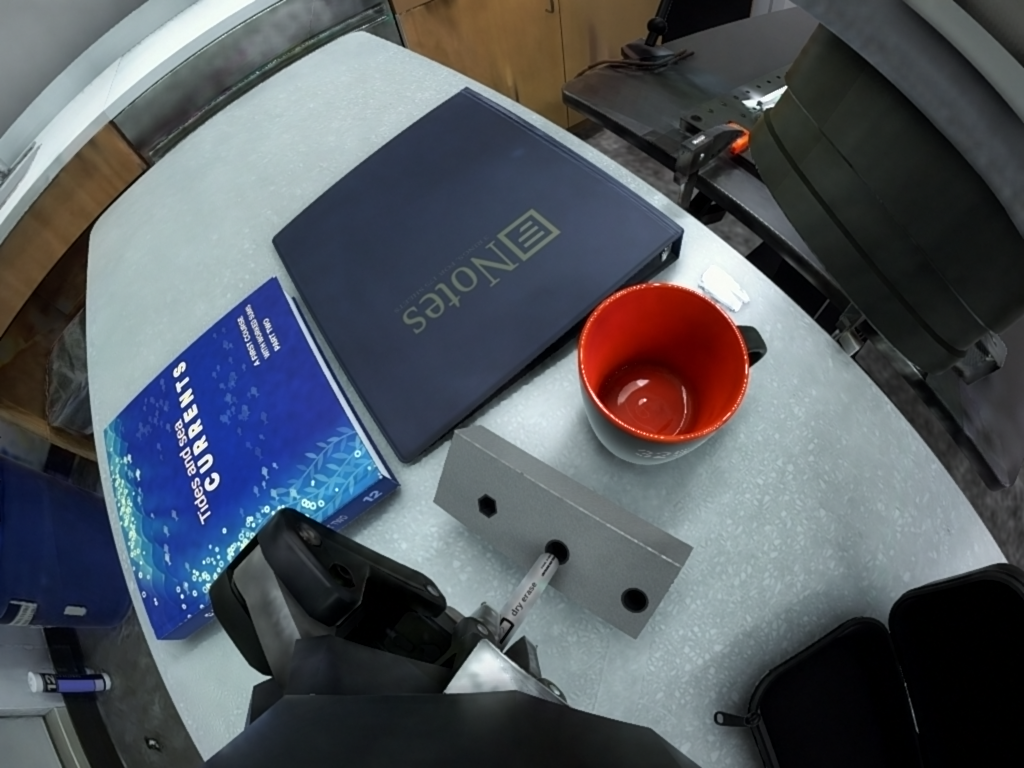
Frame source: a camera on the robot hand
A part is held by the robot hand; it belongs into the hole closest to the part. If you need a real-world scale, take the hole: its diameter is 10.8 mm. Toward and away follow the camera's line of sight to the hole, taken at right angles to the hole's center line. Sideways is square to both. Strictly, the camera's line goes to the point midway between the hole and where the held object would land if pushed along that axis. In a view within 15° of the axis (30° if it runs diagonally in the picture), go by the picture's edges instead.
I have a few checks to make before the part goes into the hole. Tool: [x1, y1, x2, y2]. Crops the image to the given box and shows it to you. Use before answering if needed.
[490, 510, 590, 610]
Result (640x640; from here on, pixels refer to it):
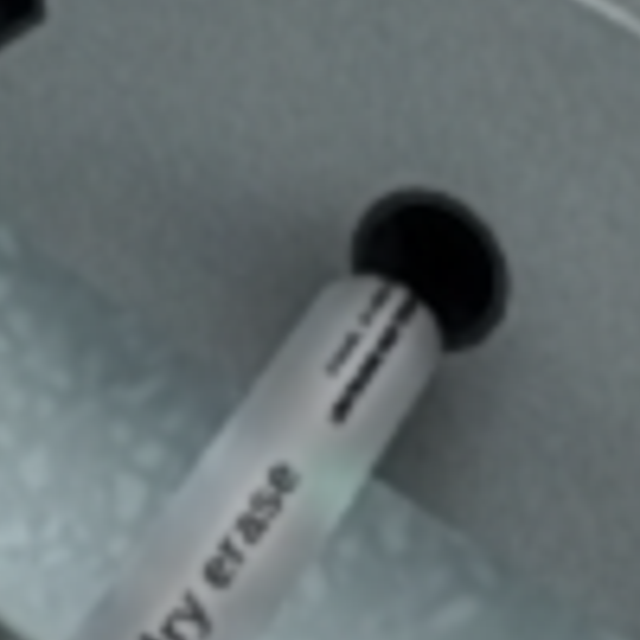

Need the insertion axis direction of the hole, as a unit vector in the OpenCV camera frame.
[0.55, -0.05, 0.84]

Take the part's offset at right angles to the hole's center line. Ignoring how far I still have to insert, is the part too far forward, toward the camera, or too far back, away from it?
It's too far back.

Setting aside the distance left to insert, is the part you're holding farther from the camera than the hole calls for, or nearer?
Farther

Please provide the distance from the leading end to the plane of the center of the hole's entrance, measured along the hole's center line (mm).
4

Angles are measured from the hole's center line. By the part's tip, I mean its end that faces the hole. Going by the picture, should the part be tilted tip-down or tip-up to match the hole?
tip-down

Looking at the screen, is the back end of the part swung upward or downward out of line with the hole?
downward

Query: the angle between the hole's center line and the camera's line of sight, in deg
36

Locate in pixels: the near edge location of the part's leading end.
x=423, y=295

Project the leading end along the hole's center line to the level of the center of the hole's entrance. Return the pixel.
x=408, y=305

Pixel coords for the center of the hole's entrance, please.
x=428, y=271
